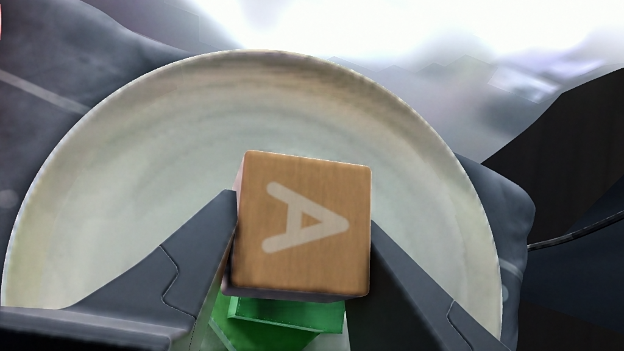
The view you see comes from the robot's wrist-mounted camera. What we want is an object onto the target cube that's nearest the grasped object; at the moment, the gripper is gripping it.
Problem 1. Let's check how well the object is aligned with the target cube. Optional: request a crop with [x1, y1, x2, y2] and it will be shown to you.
[120, 61, 410, 351]
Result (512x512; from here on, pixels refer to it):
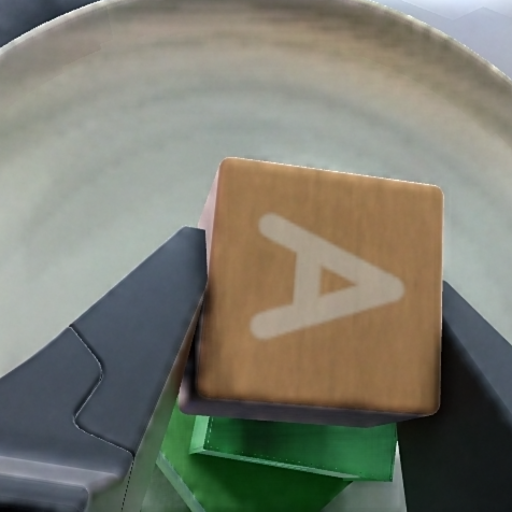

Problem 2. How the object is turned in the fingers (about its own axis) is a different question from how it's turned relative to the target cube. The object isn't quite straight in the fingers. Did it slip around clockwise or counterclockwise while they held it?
It slipped around counterclockwise, 5 degrees.

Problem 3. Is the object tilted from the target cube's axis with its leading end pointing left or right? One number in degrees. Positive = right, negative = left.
0

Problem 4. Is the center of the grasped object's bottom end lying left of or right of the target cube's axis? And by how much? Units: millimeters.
Left, 7 mm

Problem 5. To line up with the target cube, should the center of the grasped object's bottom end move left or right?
Right

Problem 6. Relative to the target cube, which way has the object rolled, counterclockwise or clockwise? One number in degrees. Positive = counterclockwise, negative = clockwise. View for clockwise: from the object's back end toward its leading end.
6

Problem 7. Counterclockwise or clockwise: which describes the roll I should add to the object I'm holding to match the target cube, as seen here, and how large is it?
Clockwise, 6°.

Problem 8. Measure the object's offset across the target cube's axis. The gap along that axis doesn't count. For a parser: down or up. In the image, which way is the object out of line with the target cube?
up

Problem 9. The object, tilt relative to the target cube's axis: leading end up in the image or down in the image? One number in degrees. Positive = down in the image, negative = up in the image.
0
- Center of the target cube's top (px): (315, 368)
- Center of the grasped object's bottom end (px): (284, 322)
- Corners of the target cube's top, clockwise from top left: (239, 257), (416, 294), (393, 482), (201, 450)
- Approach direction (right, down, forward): [-0.25, 0.29, 0.93]
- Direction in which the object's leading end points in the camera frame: [-0.25, 0.29, 0.92]
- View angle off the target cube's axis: 14 degrees

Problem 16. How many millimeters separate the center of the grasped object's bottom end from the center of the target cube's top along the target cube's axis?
Can't tell exactly from nearly end-on: roughly 0 to 16 mm. A side view would help.
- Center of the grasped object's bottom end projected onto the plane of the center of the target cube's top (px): (271, 333)
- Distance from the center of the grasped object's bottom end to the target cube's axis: 9 mm
